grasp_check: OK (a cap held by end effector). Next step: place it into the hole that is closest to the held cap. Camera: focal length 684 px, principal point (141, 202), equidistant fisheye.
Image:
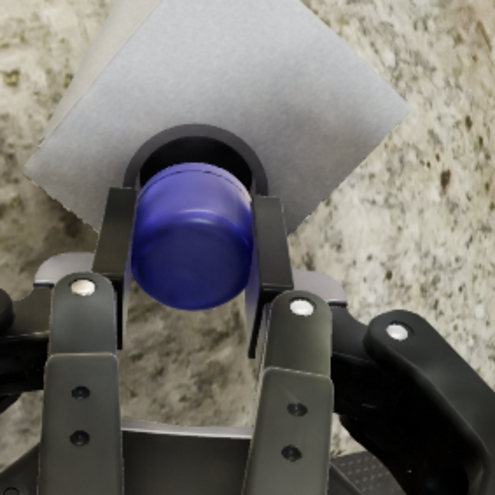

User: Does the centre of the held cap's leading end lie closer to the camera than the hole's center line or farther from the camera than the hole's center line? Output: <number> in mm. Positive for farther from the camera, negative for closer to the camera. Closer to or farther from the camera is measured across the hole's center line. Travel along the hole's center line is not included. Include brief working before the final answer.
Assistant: Leading end at (194, 214), hole at (195, 194)
Gap along the axis ≈ 5.9 mm
Pushed straight in, it lands at (194, 205)
Its miss has a component of 11.5 px farther from the camera
Scale that way ≈ 3.48 px/mm
Offset = 11.5 / 3.48 = 3.3 mm
=> 3.3
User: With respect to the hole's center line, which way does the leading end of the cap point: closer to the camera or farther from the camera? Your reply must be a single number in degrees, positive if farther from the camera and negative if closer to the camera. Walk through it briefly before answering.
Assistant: If it were straight, the cap would be seen about 23° from end-on
It's seen about 32° from end-on
Its rear end leans 32 - 23 = 9° farther from the camera, so its leading end points closer to the camera
=> -9
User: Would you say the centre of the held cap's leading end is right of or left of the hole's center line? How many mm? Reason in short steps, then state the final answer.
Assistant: Leading end at (194, 214), hole at (195, 194)
Gap along the axis ≈ 5.9 mm
Pushed straight in, it lands at (194, 205)
Its miss has a component of 0.7 px left
Scale that way ≈ 3.74 px/mm
Offset = 0.7 / 3.74 = 0.2 mm
=> left, 0.2 mm
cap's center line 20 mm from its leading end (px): (192, 259)
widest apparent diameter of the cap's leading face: 118 px
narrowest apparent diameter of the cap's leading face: 99 px
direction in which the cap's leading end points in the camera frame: [0.08, -0.52, 0.85]
